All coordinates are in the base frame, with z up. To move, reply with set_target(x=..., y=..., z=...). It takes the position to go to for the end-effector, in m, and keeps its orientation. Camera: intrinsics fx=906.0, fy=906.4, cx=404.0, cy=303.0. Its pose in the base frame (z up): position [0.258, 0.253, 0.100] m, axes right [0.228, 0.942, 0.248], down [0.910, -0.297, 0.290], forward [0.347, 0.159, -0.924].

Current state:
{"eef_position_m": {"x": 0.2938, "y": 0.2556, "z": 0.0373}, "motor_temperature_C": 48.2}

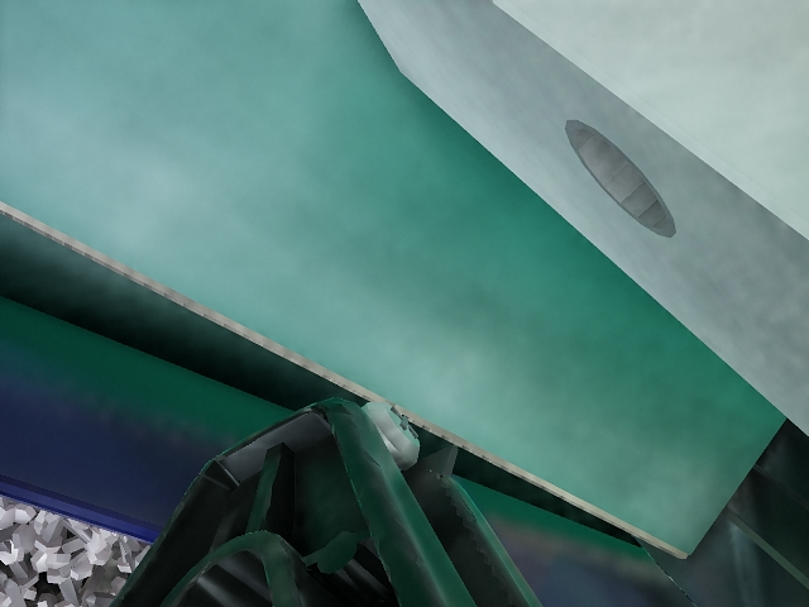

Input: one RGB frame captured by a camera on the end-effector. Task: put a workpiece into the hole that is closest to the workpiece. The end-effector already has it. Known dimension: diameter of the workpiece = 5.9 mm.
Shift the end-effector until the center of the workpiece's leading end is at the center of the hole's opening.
set_target(x=0.2805, y=0.2766, z=0.0361)
